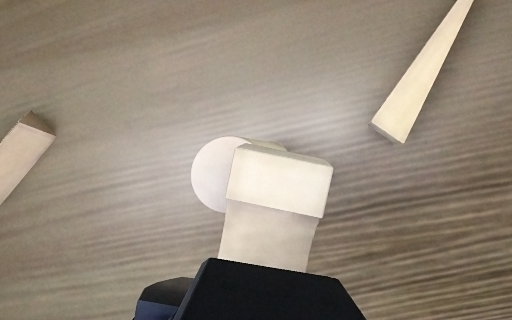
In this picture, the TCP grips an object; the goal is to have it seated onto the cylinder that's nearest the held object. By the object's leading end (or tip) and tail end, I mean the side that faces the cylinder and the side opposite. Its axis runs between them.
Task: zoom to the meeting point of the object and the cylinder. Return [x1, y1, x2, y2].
[140, 50, 410, 320]
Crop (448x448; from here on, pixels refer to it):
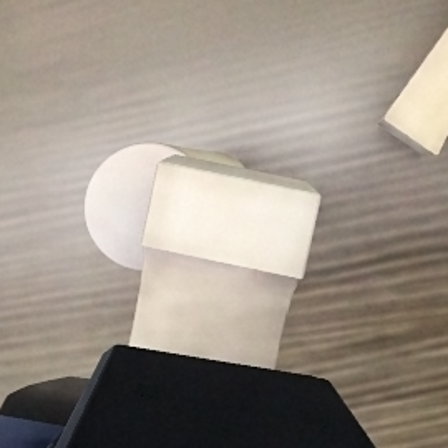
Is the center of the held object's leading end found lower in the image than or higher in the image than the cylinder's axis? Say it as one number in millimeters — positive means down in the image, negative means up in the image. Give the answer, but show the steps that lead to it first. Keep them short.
Leading end at x=210, y=308, cylinder at x=146, y=207
Gap along the axis ≈ 5.6 mm
Pushed straight on, it lands at x=214, y=303
Its miss has a component of 94.3 px down in the image
Scale that way ≈ 4.45 px/mm
Offset = 94.3 / 4.45 = 21.2 mm
So: 21.2
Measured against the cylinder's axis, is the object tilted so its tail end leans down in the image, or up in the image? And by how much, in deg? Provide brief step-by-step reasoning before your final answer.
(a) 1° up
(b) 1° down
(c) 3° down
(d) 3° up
Leading end at x=210, y=308
20 mm back along its center line: x=206, y=335
If it were straight, that would be at x=193, y=329
The difference has a component of 4.7 px down in the image
At about 5.33 px/mm, that's 4.7 / 5.33 = 0.9 mm
Its tail end leans asin(0.9 / 20) = 3° that way, so its leading end points up in the image
So: c
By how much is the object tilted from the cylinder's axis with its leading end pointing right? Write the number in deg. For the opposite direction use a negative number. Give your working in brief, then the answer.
Leading end at x=210, y=308
20 mm back along its center line: x=206, y=335
If it were straight, that would be at x=193, y=329
The difference has a component of 12.9 px right
At about 5.28 px/mm, that's 12.9 / 5.28 = 2.4 mm
Its tail end leans asin(2.4 / 20) = 7° that way, so its leading end points left
So: -7
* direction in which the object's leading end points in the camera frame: [0.07, -0.07, 1.00]
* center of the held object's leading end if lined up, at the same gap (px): x=139, y=208
